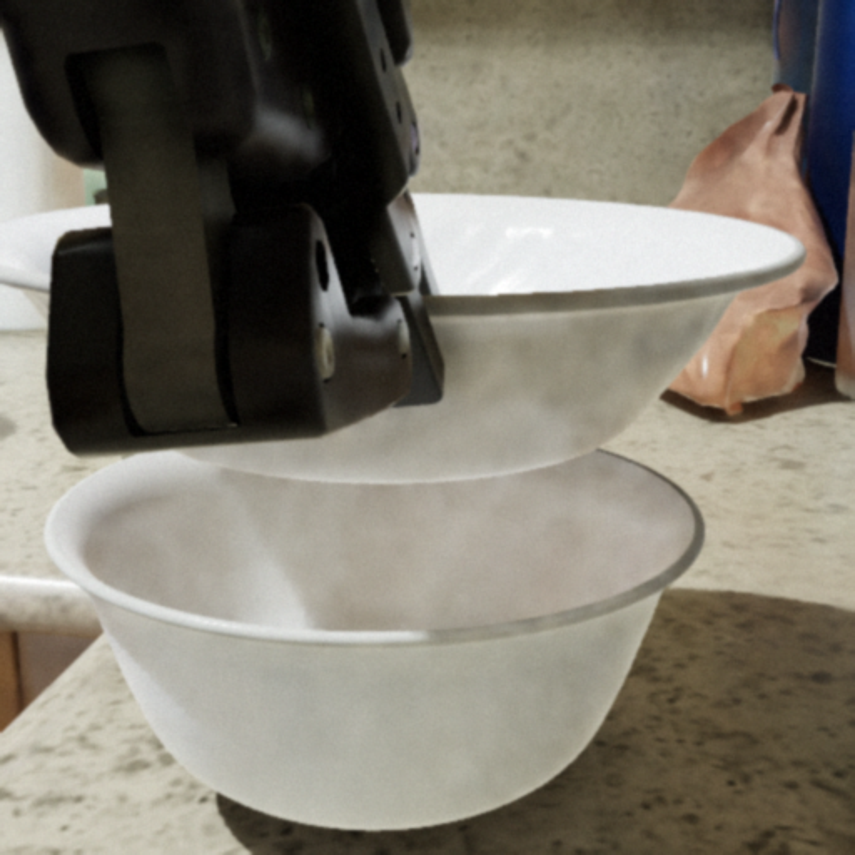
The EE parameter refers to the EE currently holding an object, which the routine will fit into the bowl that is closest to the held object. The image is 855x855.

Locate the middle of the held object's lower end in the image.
[384, 420]

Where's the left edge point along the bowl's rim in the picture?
[64, 503]

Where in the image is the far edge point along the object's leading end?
[383, 370]

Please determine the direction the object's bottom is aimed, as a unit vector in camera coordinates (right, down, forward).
[-0.01, 0.97, 0.26]

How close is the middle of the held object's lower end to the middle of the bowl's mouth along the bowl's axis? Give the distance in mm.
17.4 mm

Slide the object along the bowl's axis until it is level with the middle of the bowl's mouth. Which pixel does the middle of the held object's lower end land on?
[384, 491]

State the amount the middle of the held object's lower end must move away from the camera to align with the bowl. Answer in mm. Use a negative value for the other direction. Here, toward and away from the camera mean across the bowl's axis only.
-8.6

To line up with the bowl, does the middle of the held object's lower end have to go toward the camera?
Yes

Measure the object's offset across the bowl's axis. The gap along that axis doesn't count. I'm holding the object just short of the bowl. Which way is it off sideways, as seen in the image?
Right.

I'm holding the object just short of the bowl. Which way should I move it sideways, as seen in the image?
Left.

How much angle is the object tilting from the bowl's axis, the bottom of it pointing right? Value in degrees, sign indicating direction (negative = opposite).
0

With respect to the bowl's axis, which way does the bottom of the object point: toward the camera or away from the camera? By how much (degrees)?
Toward, 1°

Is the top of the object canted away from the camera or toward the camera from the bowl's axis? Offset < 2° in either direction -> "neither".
neither
